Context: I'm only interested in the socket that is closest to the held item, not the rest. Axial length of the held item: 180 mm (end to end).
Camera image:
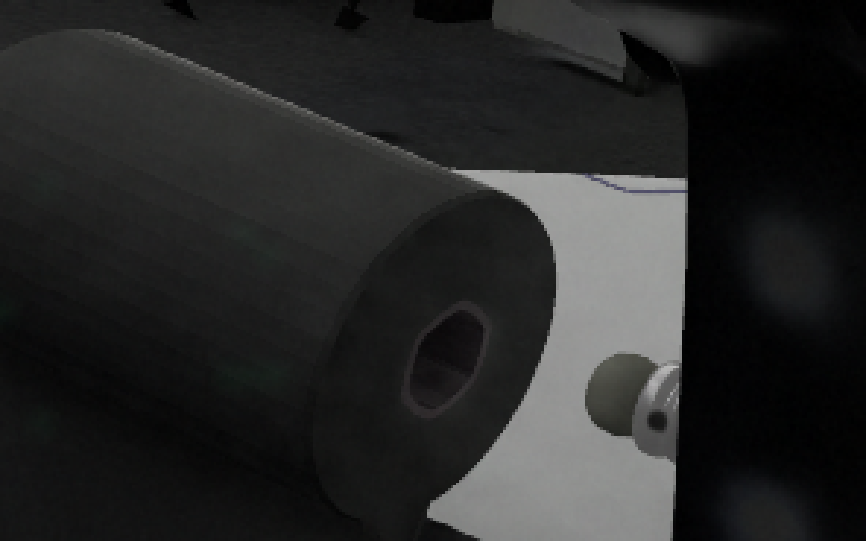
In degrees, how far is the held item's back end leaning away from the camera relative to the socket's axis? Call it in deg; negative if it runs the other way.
-3
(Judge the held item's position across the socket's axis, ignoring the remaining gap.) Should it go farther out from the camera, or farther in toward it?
Farther out from the camera, 2 mm.
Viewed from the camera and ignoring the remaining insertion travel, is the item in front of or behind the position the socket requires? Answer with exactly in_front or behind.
in_front
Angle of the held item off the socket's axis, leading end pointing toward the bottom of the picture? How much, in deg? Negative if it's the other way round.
+4
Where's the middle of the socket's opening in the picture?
x=447, y=359
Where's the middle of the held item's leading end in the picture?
x=594, y=383
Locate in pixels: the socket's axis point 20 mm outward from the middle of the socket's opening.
x=668, y=461
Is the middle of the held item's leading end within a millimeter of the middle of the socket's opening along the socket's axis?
no
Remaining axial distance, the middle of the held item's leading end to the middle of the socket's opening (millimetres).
13 mm
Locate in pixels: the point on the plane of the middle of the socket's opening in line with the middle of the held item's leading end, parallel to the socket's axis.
x=455, y=320
